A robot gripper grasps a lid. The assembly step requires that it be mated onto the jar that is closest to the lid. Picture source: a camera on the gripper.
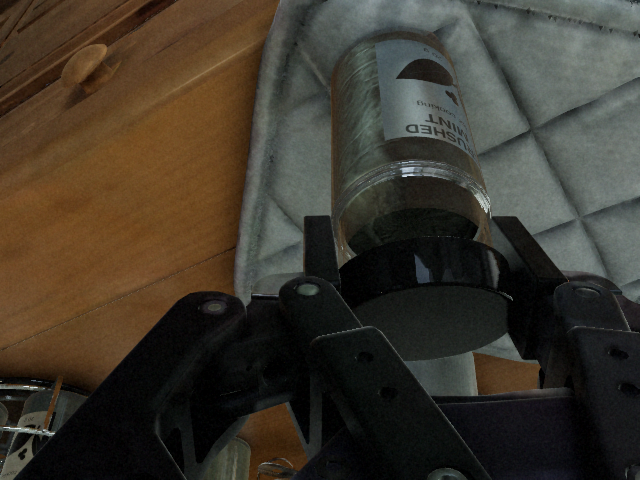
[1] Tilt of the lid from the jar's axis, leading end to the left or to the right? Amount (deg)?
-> 0°

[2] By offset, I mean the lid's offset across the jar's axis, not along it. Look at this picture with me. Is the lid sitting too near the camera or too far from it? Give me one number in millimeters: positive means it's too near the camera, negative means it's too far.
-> -0.8 mm

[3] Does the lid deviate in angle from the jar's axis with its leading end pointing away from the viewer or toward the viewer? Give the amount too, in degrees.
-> 11° toward

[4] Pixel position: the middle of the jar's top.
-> [415, 260]

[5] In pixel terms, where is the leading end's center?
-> [418, 283]

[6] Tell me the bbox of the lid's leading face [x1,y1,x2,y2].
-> [330, 235, 509, 321]

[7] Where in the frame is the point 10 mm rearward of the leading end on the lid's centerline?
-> [423, 319]

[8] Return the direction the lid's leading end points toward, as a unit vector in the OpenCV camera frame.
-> [-0.04, -0.84, 0.54]

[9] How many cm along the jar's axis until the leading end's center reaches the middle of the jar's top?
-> 0.72 cm

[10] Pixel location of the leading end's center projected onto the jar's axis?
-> [417, 281]

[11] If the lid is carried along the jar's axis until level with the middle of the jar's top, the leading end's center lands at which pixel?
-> [416, 262]

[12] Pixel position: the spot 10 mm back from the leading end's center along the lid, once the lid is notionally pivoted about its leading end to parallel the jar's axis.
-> [422, 315]

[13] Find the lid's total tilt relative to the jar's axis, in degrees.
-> 11
